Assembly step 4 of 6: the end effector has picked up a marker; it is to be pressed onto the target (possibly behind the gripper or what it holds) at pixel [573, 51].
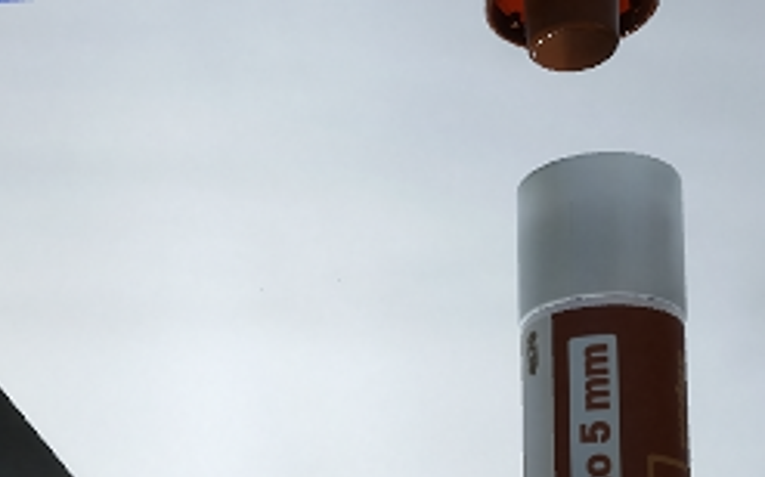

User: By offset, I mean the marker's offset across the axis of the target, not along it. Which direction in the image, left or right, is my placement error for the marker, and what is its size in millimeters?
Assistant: Right, 2.1 mm
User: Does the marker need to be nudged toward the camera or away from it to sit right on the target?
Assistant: Toward it
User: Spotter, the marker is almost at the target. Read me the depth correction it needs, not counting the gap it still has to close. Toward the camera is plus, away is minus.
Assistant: +3.6 mm
